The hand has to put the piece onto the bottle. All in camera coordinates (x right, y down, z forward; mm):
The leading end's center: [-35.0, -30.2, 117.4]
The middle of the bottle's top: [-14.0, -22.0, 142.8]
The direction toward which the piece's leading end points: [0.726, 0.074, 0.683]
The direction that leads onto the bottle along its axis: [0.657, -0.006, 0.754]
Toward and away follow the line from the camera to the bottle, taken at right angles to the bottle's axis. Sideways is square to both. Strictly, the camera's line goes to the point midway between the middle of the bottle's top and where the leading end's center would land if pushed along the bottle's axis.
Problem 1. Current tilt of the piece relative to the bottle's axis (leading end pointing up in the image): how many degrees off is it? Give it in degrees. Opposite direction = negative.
-3

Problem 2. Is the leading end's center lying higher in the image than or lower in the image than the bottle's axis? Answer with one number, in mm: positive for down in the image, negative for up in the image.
-8.4

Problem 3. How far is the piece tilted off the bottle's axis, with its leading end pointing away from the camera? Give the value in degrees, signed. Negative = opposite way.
-7
